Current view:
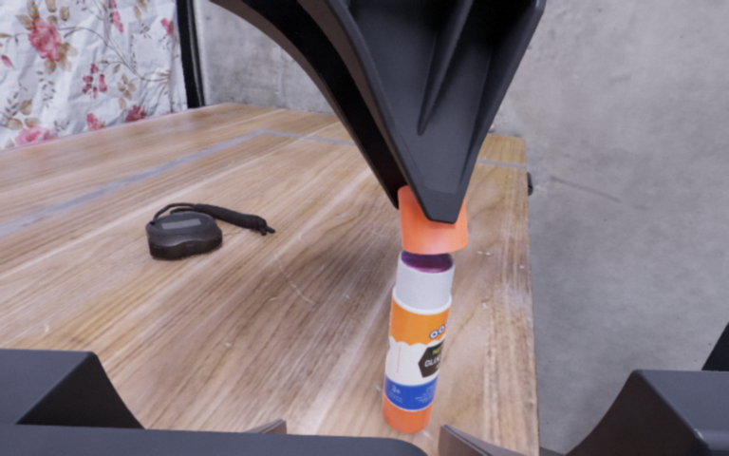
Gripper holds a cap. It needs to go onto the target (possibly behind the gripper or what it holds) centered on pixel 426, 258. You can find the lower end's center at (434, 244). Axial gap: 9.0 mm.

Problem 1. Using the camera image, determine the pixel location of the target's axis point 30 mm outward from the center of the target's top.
(435, 193)

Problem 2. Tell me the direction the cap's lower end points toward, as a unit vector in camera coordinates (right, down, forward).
[0.11, 0.97, 0.23]

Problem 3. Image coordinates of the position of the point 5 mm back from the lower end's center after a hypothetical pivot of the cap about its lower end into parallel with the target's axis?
(436, 233)

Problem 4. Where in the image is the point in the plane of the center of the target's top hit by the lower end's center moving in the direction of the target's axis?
(432, 262)

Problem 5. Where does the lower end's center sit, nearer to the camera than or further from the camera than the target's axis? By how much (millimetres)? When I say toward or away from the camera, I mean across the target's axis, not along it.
3.2 mm nearer

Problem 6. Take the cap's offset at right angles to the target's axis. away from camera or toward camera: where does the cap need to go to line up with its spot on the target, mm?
away from camera, 3.2 mm

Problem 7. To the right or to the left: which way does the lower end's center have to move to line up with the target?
left

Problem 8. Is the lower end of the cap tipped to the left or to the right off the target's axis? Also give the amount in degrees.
12° right

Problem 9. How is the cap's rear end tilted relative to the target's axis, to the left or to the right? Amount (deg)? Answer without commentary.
12° left

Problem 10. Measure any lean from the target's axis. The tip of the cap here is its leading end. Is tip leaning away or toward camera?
toward

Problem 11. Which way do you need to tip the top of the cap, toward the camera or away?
toward
